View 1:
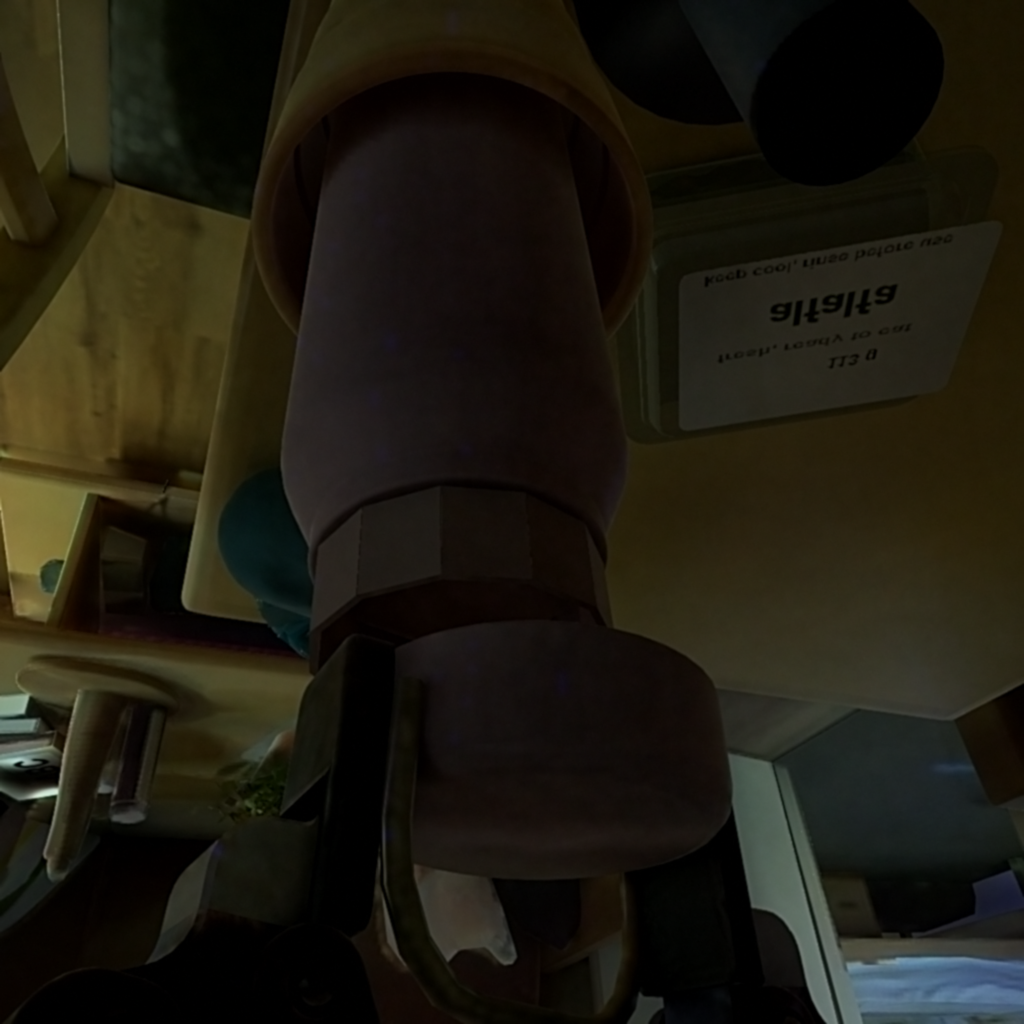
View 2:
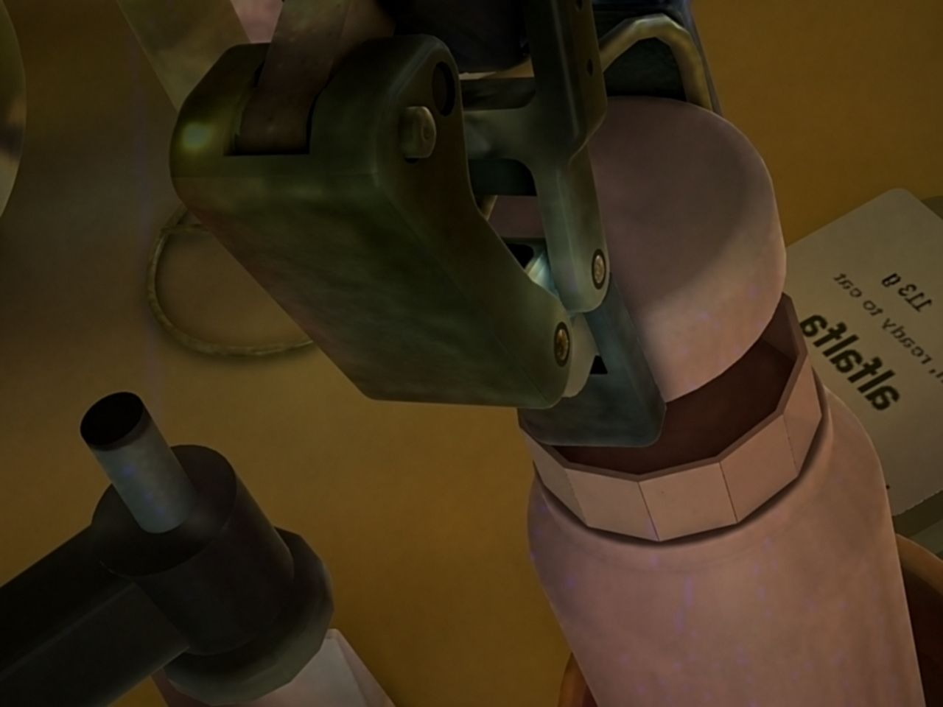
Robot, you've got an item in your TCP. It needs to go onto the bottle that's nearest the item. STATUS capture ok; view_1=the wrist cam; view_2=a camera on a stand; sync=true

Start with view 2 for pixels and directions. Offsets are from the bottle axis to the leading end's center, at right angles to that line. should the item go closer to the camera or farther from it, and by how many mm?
closer to the camera, 11.5 mm
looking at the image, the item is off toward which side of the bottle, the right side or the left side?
the left side
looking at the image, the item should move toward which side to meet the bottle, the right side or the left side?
the right side
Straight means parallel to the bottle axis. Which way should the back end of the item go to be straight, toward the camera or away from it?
Away from the camera, by 4°.
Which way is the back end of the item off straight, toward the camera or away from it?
Toward the camera, by 4°.
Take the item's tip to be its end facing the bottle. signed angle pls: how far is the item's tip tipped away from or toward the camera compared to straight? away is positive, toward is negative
+4°
